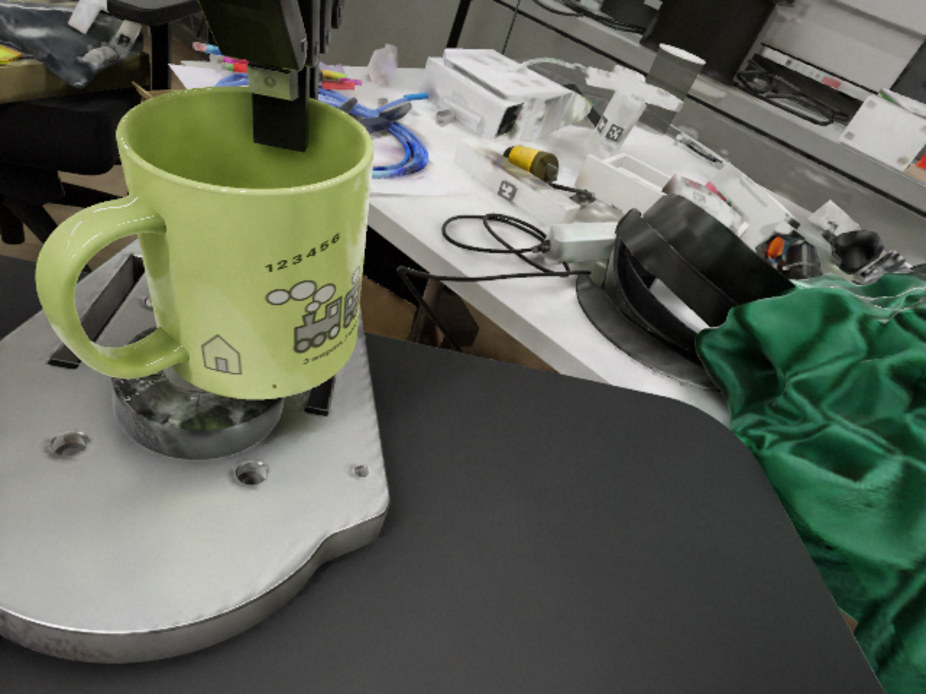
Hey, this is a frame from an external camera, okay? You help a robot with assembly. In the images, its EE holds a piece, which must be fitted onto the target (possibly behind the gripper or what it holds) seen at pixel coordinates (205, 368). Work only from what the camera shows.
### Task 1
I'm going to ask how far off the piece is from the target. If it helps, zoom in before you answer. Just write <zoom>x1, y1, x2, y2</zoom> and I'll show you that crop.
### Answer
<zoom>0, 10, 480, 490</zoom>
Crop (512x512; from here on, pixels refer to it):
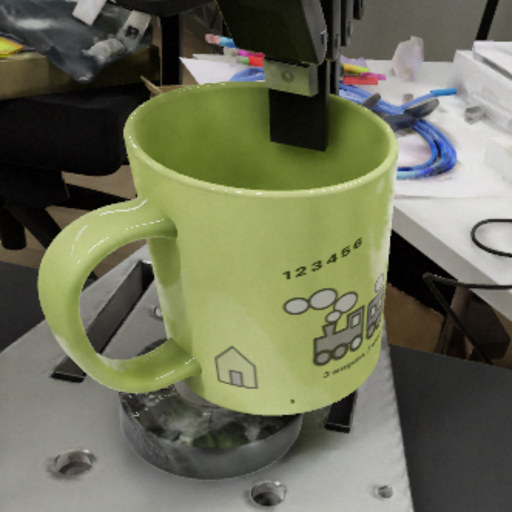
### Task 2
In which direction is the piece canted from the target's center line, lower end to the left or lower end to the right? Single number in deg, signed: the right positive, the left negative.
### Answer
8
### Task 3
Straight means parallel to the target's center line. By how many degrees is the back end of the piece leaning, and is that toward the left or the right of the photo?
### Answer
8°, toward the left.
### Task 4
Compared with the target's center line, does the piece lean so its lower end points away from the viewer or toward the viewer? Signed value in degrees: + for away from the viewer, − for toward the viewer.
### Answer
2
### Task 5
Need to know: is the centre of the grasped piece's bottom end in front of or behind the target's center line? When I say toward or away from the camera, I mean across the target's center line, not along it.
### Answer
behind
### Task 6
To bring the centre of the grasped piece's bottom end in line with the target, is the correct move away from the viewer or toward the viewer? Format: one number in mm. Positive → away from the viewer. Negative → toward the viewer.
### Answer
-14.7
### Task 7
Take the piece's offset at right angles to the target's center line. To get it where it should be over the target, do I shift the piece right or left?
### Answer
left
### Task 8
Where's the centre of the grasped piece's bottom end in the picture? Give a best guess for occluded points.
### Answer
(280, 345)
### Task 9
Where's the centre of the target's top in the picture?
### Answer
(219, 382)
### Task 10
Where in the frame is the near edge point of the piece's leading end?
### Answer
(276, 417)
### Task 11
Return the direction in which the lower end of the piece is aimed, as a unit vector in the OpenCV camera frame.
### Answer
[-0.17, 0.74, 0.65]
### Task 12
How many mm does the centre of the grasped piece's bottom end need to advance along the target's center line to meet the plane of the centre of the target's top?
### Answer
10.5 mm
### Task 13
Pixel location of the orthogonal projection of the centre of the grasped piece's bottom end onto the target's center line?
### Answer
(220, 362)
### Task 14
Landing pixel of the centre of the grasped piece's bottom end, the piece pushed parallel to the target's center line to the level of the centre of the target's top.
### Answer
(277, 364)
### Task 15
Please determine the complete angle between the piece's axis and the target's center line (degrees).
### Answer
8°
